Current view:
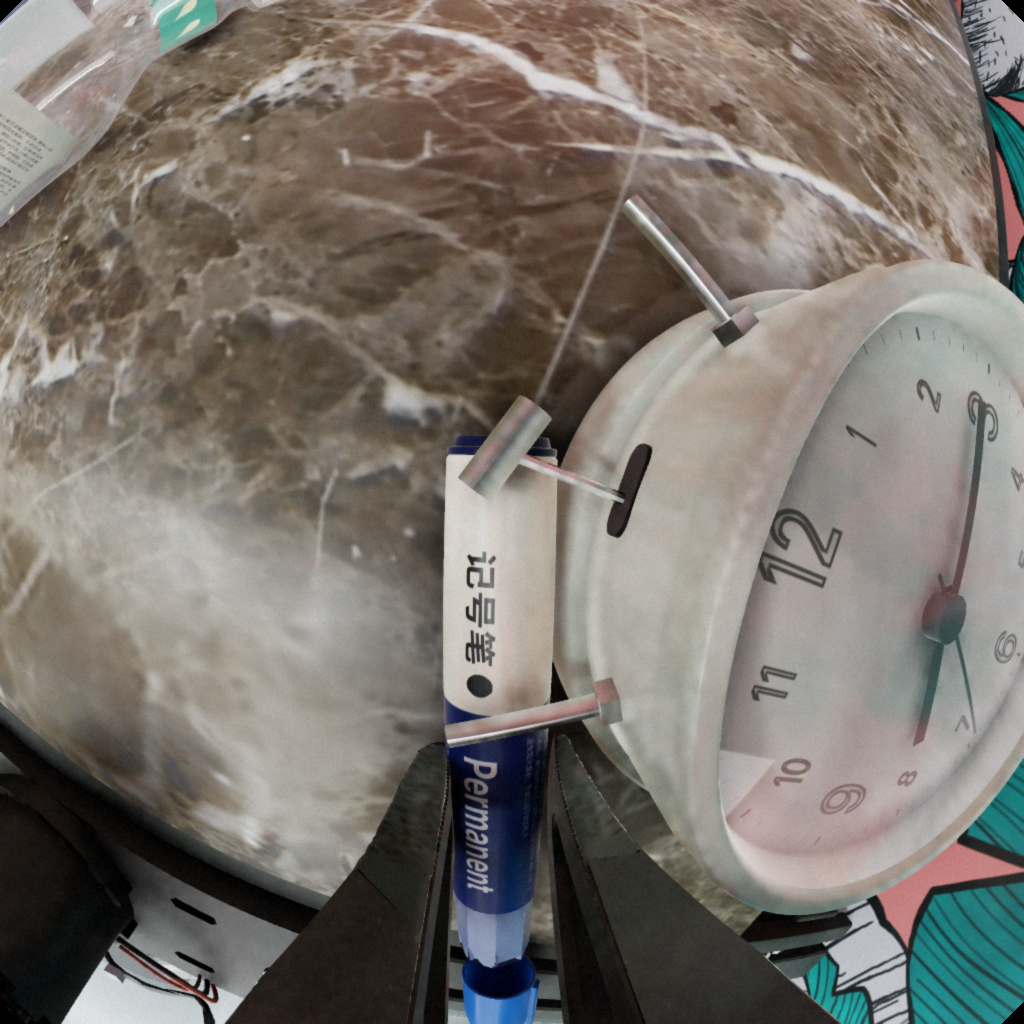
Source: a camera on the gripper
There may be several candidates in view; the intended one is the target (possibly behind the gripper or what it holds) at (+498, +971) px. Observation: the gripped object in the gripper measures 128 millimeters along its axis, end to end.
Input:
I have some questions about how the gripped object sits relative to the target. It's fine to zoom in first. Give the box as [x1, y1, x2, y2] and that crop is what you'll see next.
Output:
[290, 704, 610, 1024]
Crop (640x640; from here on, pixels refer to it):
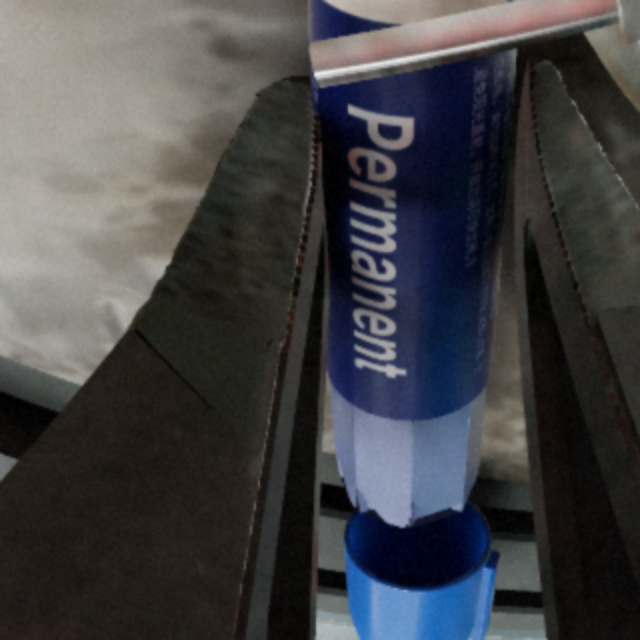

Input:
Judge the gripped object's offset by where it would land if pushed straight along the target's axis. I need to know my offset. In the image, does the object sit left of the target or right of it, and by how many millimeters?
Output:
Left of it, 2 mm

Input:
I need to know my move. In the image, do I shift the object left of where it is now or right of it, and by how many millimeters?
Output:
Right of it, 2 mm

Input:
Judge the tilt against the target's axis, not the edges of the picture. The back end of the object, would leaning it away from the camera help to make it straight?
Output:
Yes

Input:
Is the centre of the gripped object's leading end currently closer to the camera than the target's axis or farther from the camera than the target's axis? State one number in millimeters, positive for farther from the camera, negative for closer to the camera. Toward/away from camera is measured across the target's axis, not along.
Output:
+2

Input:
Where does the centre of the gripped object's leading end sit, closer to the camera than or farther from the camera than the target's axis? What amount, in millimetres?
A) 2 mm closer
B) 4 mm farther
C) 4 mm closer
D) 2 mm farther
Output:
D
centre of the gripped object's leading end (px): (408, 476)
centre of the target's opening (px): (417, 535)
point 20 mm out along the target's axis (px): (421, 462)
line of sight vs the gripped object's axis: 33 degrees
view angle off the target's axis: 32 degrees
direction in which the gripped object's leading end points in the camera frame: [-0.03, 0.99, 0.12]
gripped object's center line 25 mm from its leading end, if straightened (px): (412, 365)
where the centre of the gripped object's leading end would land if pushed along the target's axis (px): (407, 527)
